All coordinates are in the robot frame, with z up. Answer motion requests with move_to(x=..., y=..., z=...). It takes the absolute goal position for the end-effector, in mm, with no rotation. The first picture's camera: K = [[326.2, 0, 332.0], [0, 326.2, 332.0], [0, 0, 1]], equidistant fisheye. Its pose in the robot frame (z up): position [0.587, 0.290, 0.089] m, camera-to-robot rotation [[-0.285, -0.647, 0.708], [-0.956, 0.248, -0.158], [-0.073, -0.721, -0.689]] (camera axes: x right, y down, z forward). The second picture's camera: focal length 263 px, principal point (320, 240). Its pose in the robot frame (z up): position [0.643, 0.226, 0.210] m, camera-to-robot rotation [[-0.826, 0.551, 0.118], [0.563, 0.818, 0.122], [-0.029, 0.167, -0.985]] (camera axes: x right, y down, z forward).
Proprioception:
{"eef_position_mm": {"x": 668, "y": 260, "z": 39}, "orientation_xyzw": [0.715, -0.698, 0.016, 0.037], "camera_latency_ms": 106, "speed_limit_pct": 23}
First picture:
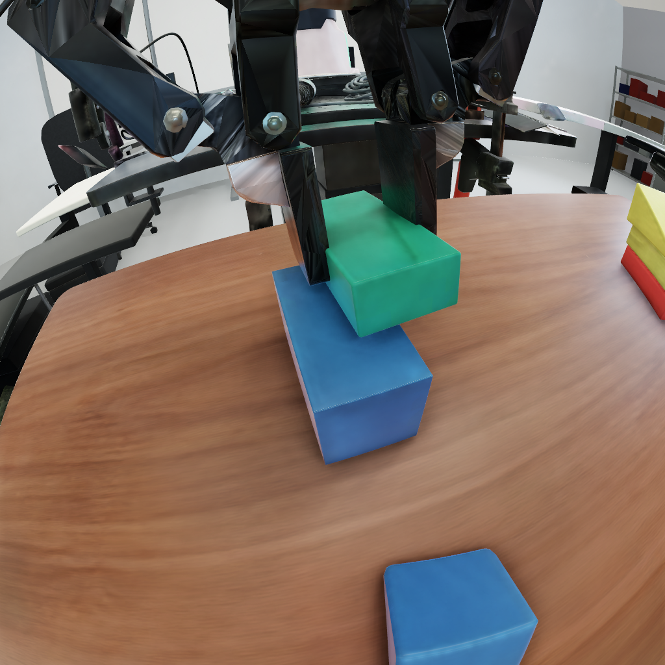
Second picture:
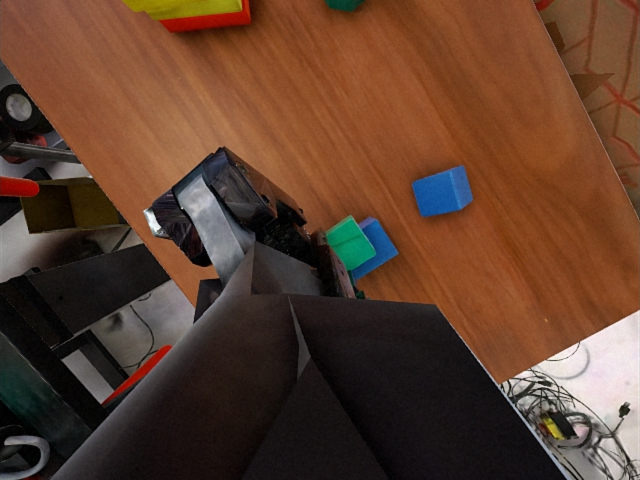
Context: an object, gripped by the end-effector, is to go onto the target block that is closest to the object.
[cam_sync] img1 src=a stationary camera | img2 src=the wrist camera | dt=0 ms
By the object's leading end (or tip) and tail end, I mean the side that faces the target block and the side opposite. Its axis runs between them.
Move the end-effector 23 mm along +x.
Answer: move_to(x=691, y=260, z=39)

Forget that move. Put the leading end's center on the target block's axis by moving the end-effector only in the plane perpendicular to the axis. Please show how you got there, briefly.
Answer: Now at {"x": 668, "y": 260, "z": 39}
Move by {"x": -13, "y": 14, "z": 0}
x: 668 - 13 = 655
y: 260 + 14 = 274
z: 39 + 0 = 39
Final answer: move_to(x=655, y=274, z=39)

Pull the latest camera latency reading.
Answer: 106 ms
